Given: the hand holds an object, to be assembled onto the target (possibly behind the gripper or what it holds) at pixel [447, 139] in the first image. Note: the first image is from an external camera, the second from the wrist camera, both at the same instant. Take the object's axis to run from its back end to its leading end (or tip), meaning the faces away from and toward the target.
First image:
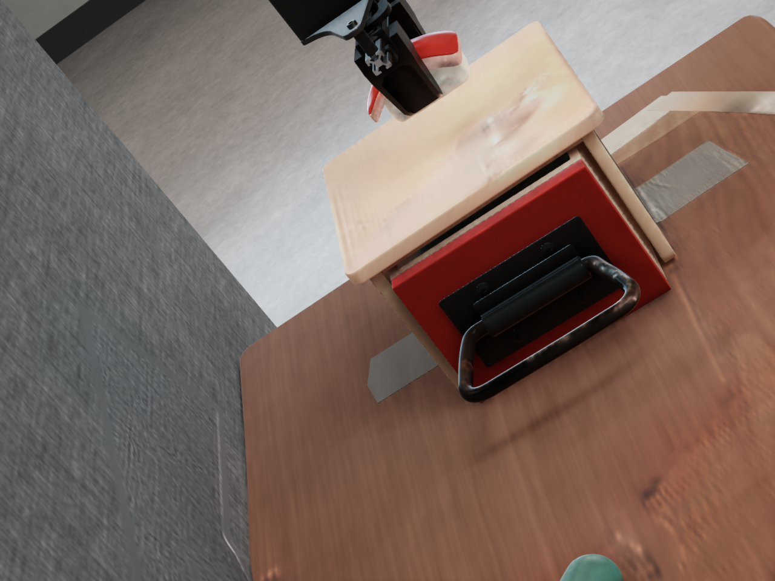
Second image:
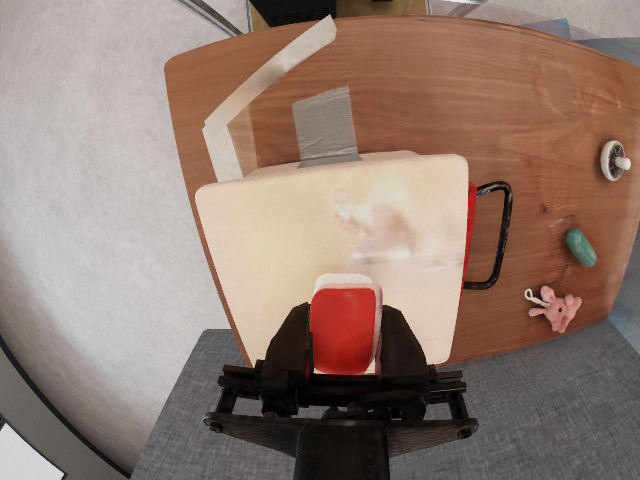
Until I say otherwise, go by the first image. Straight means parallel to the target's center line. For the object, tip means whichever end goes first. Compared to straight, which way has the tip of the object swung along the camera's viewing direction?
Toward the camera
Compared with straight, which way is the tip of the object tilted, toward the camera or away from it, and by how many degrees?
Toward the camera, 1.8°
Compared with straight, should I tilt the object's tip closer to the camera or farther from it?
Farther from the camera.
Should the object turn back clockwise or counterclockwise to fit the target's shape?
counterclockwise
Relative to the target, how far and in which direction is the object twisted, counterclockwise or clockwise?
It's twisted 7.3° clockwise.
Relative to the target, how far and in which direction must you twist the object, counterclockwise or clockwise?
Twist it 7.3° counterclockwise.
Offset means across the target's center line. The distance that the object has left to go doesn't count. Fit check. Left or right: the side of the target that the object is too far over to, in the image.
Right
